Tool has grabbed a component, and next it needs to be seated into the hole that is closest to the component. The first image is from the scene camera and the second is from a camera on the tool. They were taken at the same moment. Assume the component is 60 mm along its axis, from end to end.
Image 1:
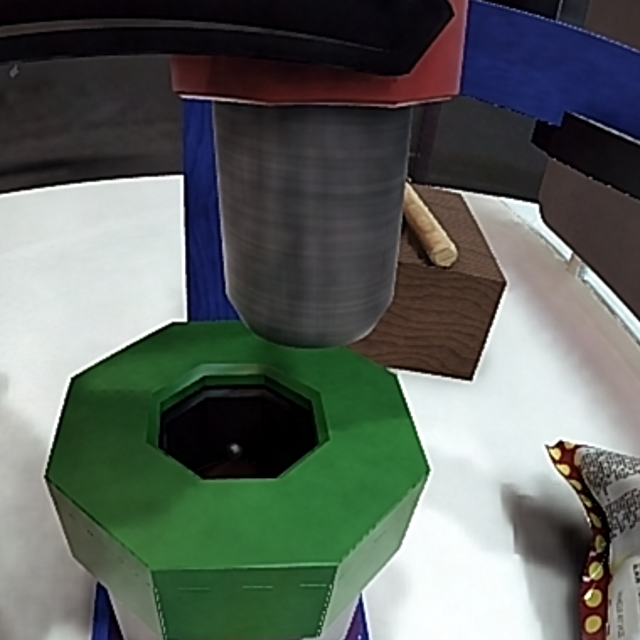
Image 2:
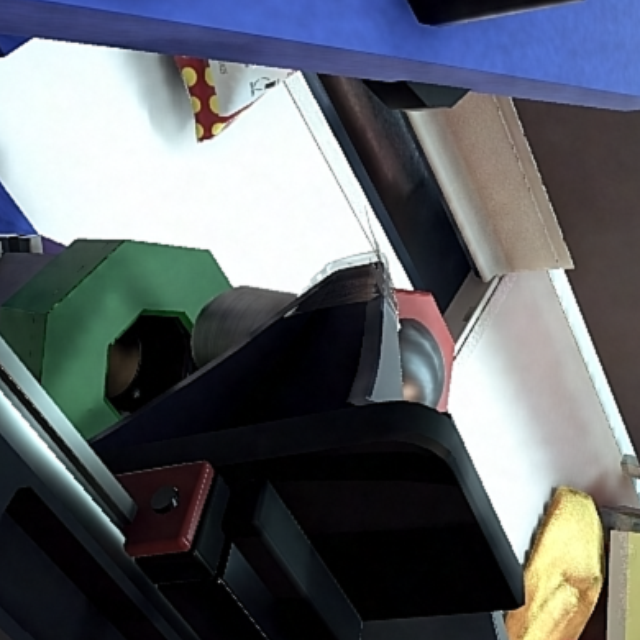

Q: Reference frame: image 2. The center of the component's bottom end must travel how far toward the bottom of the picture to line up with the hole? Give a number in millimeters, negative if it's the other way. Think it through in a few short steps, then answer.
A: Leading end at (227, 336), hole at (157, 370)
Gap along the axis ≈ 18.3 mm
Pushed straight in, it lands at (178, 329)
Its miss has a component of 44.5 px toward the top of the picture
Scale that way ≈ 4.13 px/mm
Offset = 44.5 / 4.13 = 10.8 mm
=> 10.8
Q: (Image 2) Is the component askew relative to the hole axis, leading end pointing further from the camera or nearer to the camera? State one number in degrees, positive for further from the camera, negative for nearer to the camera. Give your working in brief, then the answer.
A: Leading end at (227, 336)
50 mm back along its center line: (388, 375)
If it were straight, that would be at (401, 362)
The difference has a component of 9.2 px nearer to the camera
At about 3.15 px/mm, that's 9.2 / 3.15 = 2.9 mm
Its rear end leans asin(2.9 / 50) = 3° that way, so its leading end points further from the camera
=> 3
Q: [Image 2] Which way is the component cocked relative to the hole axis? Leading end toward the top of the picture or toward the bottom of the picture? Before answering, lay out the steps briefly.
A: Leading end at (227, 336)
50 mm back along its center line: (388, 375)
If it were straight, that would be at (401, 362)
The difference has a component of 15.8 px toward the bottom of the picture
At about 5.3 px/mm, that's 15.8 / 5.3 = 3.0 mm
Its rear end leans asin(3.0 / 50) = 3° that way, so its leading end points toward the top of the picture
=> up
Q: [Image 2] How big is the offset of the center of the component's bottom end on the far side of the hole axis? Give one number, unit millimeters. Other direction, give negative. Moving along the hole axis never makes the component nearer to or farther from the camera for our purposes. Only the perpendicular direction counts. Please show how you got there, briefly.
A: Image 2: leading end at (227, 336), hole at (157, 370)
Image 1: leading end at (309, 313), hole at (237, 414)
Let g be the gap along the axis, d the offset away from image 2's camera, and s the offset downward in image 2
s ≈ -10.8 mm
In image 2 it looks 13.7 mm out along the axis: 0.61 g + 0.79 d + 0.03 s = 13.7
In image 1 it looks 16.4 mm out along the axis: 0.75 g - 0.5 d - 0.43 s = 16.4
Solving: g = 18.2 mm, d = 3.7 mm
=> 3.7
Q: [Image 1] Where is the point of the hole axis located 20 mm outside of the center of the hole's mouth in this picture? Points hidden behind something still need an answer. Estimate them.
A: (240, 314)
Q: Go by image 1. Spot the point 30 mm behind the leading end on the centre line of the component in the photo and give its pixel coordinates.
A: (312, 126)
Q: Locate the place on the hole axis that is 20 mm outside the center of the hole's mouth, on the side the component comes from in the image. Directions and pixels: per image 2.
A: (211, 382)
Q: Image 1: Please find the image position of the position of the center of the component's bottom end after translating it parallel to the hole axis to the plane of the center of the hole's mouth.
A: (298, 401)
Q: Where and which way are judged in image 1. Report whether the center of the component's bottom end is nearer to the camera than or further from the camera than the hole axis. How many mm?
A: further, 4.9 mm
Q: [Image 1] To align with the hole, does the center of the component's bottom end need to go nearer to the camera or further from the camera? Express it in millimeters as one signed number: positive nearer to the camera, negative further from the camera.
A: 4.9
